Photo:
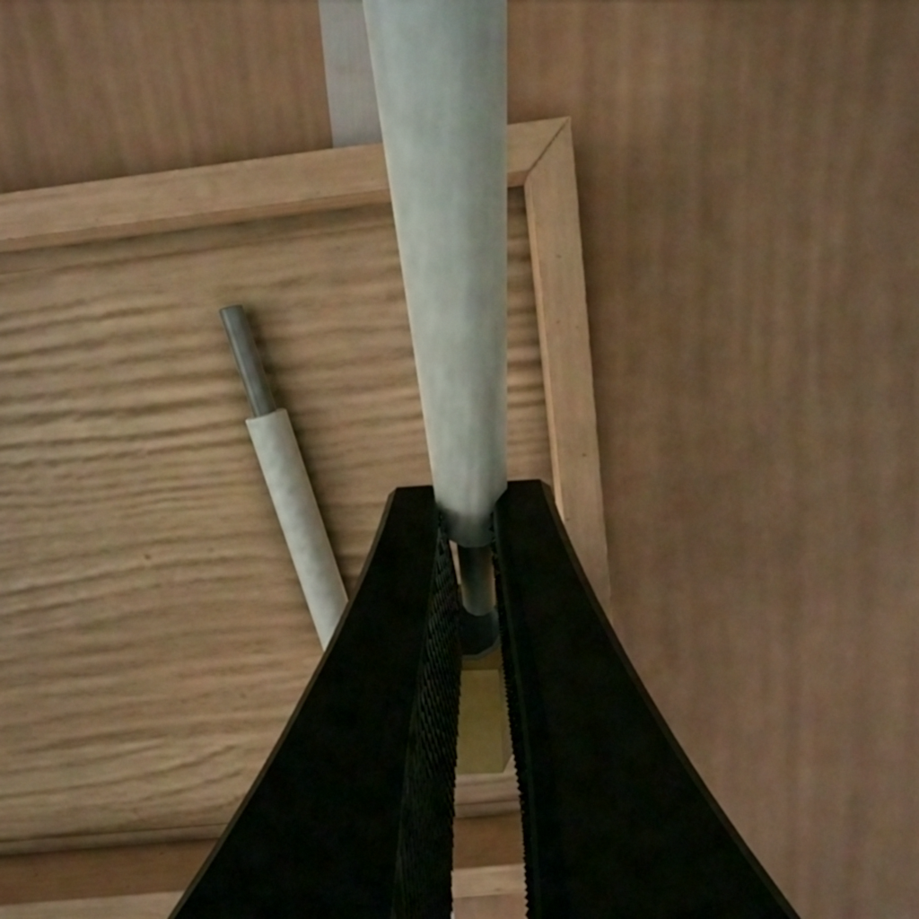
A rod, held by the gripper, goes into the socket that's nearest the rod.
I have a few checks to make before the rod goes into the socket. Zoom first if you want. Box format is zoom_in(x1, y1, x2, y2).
zoom_in(360, 440, 640, 720)
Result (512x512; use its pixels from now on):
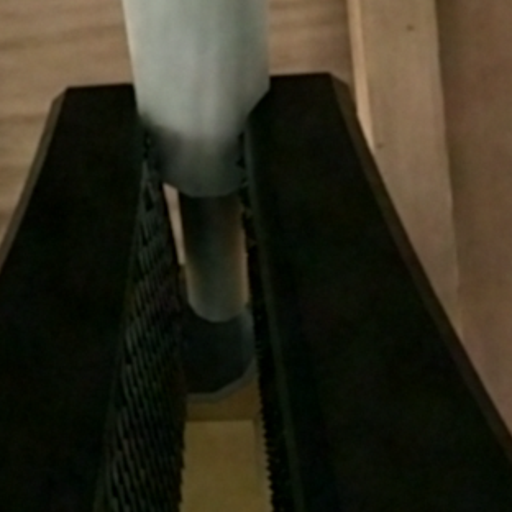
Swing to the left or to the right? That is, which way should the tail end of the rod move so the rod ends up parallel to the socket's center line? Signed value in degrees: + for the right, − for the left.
0.1
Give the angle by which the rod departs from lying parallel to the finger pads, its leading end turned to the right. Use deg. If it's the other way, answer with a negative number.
-1.8
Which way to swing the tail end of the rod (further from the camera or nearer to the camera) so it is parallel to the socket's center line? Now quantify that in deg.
Further, 6.0 degrees
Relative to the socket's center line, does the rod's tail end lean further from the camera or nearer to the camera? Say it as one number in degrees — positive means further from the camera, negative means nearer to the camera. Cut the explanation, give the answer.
-6.0
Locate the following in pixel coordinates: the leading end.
(218, 296)
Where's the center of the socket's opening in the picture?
(197, 338)
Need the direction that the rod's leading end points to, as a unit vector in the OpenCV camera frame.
[0.06, 0.61, 0.79]
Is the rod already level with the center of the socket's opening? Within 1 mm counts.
No
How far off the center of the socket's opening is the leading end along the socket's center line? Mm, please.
6.0 mm
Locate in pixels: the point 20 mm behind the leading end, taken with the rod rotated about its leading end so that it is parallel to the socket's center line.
(206, 136)
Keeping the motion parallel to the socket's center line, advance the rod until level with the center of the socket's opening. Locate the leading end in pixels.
(221, 335)
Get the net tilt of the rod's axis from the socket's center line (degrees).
6.0 degrees
